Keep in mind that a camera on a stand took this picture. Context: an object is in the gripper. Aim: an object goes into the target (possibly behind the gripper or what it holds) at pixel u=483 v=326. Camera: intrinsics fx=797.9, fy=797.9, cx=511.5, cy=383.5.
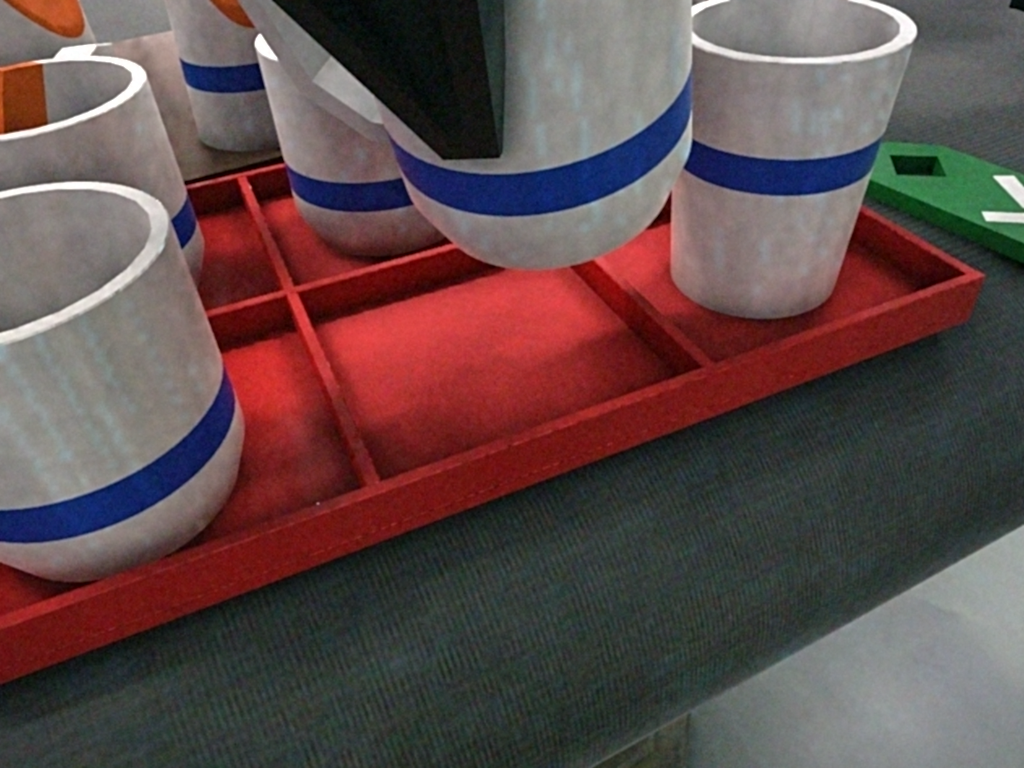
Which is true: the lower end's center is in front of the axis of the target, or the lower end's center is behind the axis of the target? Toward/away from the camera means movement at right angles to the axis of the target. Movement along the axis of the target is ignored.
in front

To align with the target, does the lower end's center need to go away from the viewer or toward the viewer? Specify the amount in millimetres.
away, 6.5 mm

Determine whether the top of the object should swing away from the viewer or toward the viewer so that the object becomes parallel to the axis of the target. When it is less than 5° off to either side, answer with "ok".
away

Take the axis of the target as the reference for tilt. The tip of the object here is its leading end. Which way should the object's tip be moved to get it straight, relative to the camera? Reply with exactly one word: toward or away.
toward

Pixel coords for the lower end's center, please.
[551, 184]

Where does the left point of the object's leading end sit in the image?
[434, 204]

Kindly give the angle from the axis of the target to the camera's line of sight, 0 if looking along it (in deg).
54°

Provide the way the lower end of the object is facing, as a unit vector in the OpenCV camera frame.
[0.18, 0.59, 0.79]

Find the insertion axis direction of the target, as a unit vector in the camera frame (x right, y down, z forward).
[0.06, 0.76, 0.65]

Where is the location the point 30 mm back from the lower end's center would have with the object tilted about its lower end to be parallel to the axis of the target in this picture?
[547, 31]

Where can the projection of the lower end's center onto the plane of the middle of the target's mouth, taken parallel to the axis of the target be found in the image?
[555, 338]
